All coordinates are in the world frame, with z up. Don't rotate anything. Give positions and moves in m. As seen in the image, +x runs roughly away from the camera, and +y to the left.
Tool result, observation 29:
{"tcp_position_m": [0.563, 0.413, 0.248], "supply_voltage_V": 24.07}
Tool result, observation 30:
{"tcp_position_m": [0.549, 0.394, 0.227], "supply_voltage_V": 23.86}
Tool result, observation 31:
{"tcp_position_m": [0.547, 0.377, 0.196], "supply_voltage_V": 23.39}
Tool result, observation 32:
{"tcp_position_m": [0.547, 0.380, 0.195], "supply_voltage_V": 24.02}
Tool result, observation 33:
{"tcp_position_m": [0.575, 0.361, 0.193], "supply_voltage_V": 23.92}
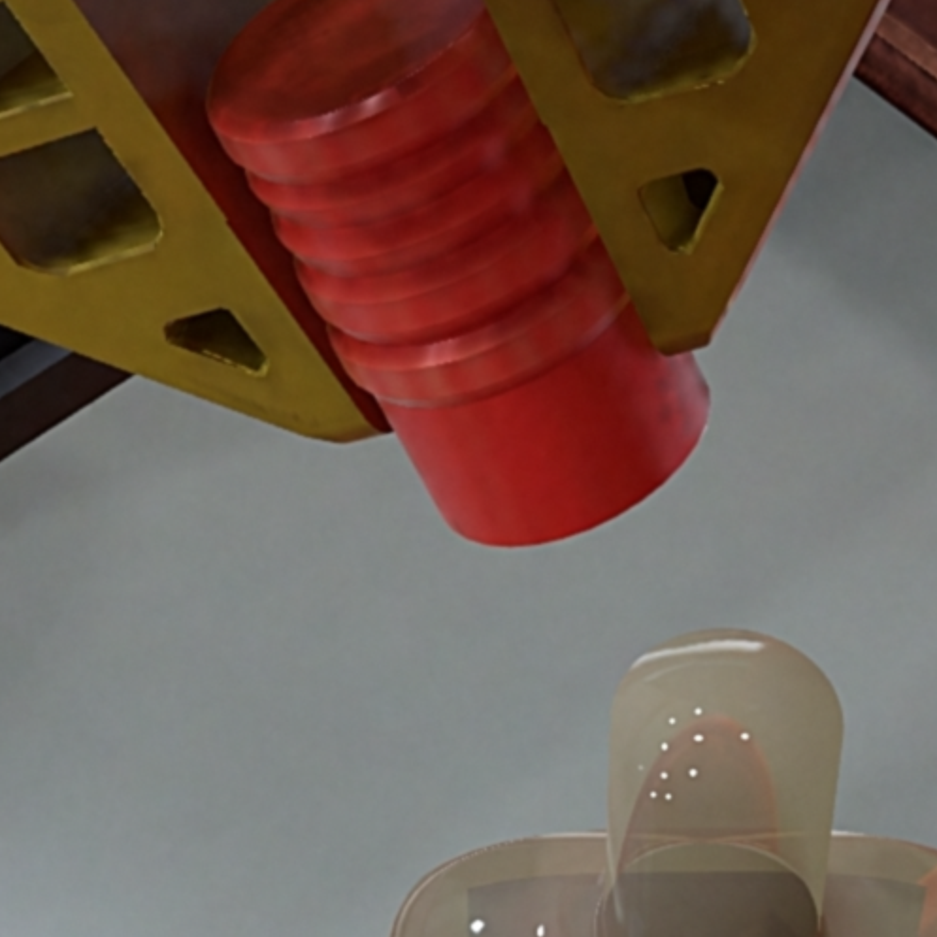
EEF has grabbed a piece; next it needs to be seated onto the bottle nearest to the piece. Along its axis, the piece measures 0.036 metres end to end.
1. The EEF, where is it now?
[0.575, 0.361, 0.193]
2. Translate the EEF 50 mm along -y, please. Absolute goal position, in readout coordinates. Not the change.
[0.575, 0.311, 0.193]
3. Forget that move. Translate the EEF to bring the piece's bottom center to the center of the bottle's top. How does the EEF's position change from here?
[0.003, -0.012, -0.038]
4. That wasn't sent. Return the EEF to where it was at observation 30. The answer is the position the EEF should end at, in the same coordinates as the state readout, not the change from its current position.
[0.549, 0.394, 0.227]
